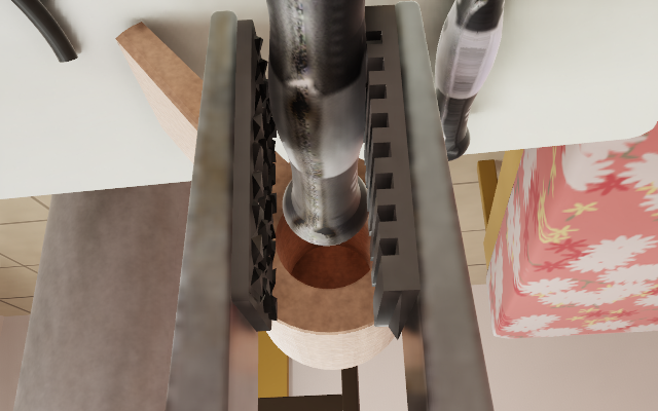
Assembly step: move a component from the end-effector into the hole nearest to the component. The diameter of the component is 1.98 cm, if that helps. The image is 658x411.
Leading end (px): (326, 207)
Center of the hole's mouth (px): (328, 237)
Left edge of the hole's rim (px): (275, 241)
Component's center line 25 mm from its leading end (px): (323, 160)
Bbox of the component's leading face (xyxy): [284, 169, 368, 247]
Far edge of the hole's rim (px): (325, 189)
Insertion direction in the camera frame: [0.02, 0.41, 0.91]
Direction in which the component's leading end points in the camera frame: [0.02, 0.36, 0.93]
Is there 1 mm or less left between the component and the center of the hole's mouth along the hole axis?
Yes
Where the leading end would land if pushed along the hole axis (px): (326, 209)
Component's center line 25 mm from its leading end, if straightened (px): (323, 154)
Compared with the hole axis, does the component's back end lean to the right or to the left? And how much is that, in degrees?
Right, 0.1°
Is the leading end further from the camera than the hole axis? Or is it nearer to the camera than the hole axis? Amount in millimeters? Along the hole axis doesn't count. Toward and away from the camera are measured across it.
Further, 7.1 mm
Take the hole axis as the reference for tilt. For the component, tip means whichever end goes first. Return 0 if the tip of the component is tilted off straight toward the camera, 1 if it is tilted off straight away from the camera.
1
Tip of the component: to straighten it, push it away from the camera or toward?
Toward
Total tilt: 3.1°
